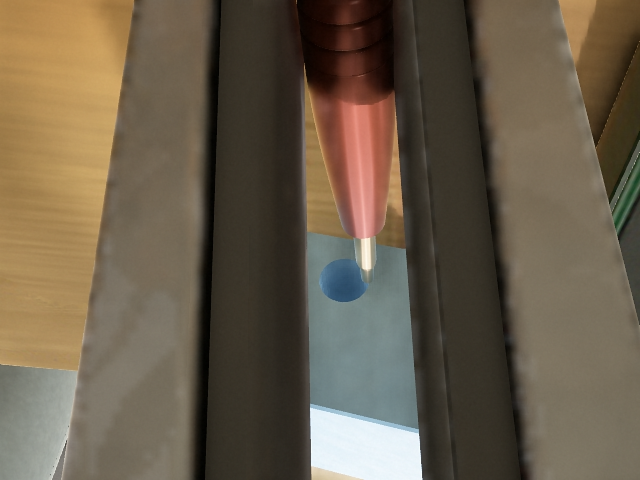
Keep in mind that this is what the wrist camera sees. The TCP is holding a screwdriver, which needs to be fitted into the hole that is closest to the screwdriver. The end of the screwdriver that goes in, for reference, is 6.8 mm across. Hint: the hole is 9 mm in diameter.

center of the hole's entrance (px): (344, 279)
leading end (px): (368, 283)
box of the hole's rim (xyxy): [319, 258, 368, 302]
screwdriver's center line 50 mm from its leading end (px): (350, 60)
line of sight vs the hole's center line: 29.7°
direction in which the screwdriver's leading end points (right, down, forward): [0.10, 0.54, 0.83]
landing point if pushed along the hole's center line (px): (368, 288)
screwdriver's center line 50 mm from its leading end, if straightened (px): (362, 58)
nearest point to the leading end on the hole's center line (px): (343, 275)
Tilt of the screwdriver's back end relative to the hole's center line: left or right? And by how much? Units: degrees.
left, 1.5°
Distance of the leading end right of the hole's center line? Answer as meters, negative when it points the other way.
0.0042
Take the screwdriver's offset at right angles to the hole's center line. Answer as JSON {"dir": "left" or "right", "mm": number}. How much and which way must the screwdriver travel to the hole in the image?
{"dir": "left", "mm": 4.2}
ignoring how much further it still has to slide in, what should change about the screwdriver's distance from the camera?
make it farther
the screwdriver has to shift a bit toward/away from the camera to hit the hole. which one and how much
away, 1.9 mm
